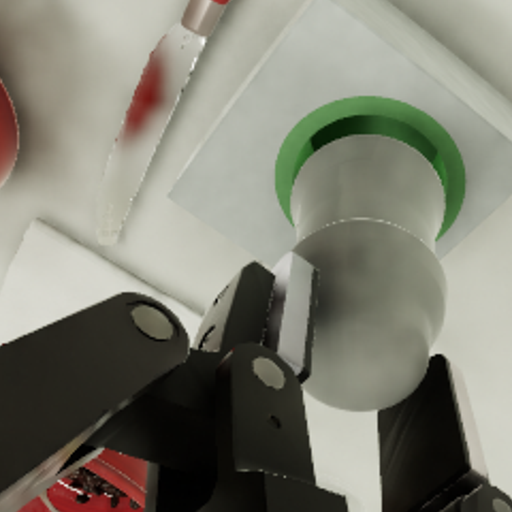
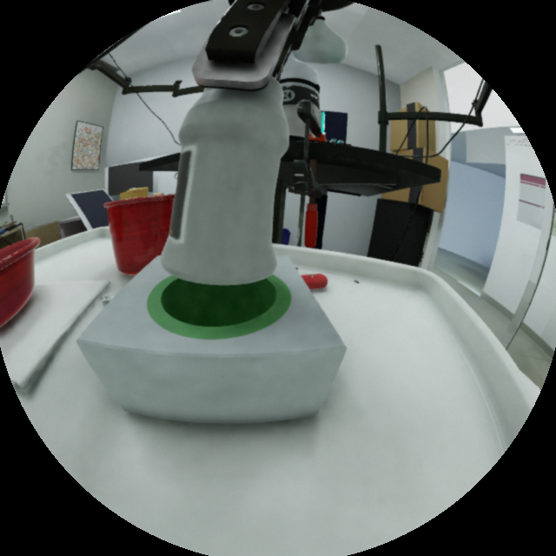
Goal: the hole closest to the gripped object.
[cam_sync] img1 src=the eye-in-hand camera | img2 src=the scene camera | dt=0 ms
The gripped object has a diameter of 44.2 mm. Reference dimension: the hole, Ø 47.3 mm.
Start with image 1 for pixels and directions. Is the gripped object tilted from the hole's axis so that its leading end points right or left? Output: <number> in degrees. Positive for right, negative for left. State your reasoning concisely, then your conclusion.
Leading end at x=367, y=204
50 mm back along its center line: x=361, y=307
If it were straight, that would be at x=354, y=321
The difference has a component of 5.3 px right
At about 4.47 px/mm, that's 5.3 / 4.47 = 1.2 mm
Its tail end leans asin(1.2 / 50) = 1° that way, so its leading end points left
So: -1
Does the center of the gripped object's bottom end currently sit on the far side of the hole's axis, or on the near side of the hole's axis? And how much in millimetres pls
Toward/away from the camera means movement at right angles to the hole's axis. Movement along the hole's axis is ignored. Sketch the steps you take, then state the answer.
Image 1: leading end at x=367, y=204, hole at x=369, y=185
Image 2: leading end at x=218, y=261, hole at x=218, y=290
Let g be the gap along the axis, d the offset away from image 1's camera, and s the offset to the right in image 1
s ≈ 0.1 mm
In image 1 it looks 5.6 mm out along the axis: 0.51 g + 0.86 d = 5.6
In image 2 it looks 10.9 mm out along the axis: 0.89 g - 0.2 d - 0.42 s = 10.9
Solving: g = 12.1 mm, d = -0.7 mm
So: Near side, 0.7 mm
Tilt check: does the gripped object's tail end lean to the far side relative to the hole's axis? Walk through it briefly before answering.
If it were straight, the gripped object would be seen about 32° from end-on
It's seen about 27° from end-on
Its tail end leans 32 - 27 = 5° to the near side, so its leading end points to the far side
So: No
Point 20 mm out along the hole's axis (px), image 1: x=365, y=221
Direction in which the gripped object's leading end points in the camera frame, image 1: [0.09, -0.44, 0.89]
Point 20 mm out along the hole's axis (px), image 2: x=216, y=241
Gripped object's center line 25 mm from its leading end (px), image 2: x=224, y=194
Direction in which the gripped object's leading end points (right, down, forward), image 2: [-0.15, 0.92, 0.36]
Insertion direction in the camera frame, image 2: [-0.08, 0.91, 0.40]
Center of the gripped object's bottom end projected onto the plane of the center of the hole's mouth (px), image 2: x=220, y=289
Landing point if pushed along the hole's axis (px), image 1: x=370, y=183
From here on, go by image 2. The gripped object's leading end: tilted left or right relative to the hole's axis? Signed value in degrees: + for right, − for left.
-5
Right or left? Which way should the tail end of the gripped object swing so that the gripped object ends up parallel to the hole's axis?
Left
